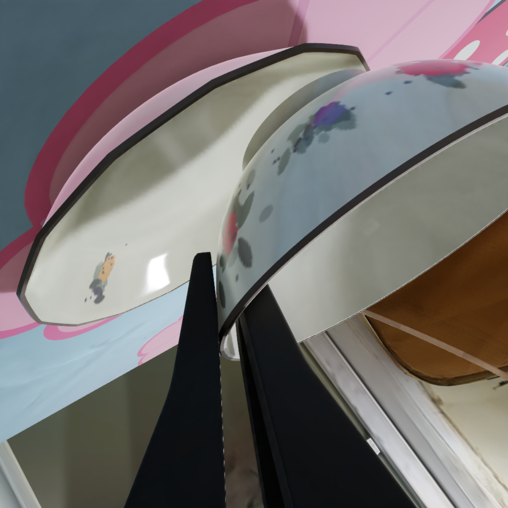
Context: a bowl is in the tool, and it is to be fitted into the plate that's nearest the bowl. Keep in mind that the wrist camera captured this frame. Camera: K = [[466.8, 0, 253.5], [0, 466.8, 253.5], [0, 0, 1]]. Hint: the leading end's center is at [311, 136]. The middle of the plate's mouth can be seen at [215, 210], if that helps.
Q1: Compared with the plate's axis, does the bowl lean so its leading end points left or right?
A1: right
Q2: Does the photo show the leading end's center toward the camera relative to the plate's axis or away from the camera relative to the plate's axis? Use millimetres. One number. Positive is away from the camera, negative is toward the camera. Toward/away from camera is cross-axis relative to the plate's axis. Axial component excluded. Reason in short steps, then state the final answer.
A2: Leading end at [311, 136], plate at [215, 210]
Gap along the axis ≈ 6.3 mm
Pushed straight in, it lands at [296, 118]
Its miss has a component of 20.6 px toward the camera
Scale that way ≈ 1.25 px/mm
Offset = 20.6 / 1.25 = 16.5 mm
Answer: -16.5
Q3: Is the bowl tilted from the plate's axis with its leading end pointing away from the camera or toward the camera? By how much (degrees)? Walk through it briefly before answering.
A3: If it were straight, the bowl would be seen about 72° from end-on
It's seen about 61° from end-on
Its tail end leans 72 - 61 = 11° toward the camera, so its leading end points away from the camera
Answer: away, 11°
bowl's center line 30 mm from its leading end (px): [381, 229]
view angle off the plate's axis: 71°
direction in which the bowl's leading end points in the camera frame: [-0.49, -0.80, 0.36]
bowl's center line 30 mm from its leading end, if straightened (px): [388, 228]
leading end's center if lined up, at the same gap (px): [228, 227]
